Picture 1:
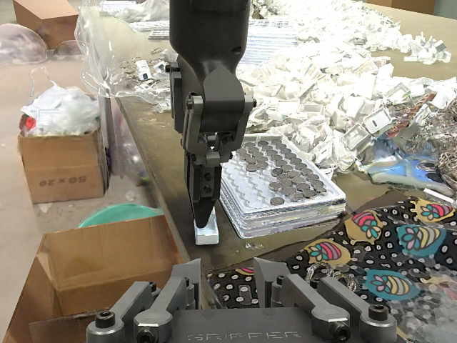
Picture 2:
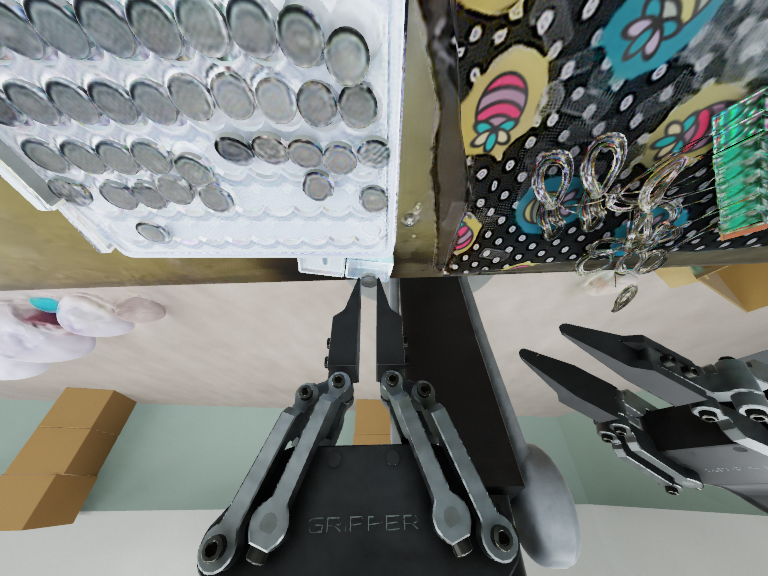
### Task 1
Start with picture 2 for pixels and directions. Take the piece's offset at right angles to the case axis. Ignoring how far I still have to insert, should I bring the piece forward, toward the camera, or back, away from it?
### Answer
I should bring it forward.

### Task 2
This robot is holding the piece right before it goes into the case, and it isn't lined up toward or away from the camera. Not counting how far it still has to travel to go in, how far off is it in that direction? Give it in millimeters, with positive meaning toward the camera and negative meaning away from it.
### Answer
-3.9 mm

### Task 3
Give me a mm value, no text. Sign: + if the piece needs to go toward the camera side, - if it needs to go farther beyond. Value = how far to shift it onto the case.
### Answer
3.9
